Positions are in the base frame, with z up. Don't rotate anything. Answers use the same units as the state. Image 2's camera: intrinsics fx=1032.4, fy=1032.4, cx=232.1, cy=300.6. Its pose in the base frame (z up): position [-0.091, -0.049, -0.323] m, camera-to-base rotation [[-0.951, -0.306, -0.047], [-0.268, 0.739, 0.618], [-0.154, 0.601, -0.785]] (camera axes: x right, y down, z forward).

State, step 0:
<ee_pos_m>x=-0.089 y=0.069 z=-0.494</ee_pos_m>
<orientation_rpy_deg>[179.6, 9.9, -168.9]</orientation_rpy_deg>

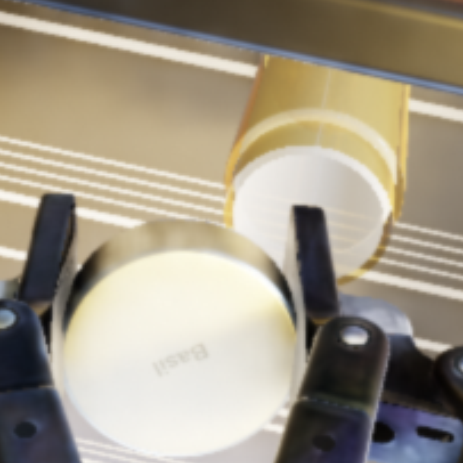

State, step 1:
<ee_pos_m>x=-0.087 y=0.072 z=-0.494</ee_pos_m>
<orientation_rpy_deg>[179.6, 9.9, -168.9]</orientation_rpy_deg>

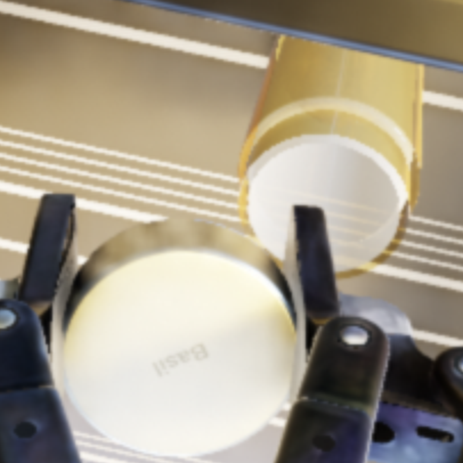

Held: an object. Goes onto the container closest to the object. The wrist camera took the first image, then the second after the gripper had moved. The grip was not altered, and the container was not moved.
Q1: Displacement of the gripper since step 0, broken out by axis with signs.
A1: x=0.002 y=0.003 z=0.000
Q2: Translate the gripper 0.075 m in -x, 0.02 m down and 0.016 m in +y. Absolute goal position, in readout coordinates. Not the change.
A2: x=-0.162 y=0.088 z=-0.514
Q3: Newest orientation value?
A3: [179.6, 9.9, -168.9]
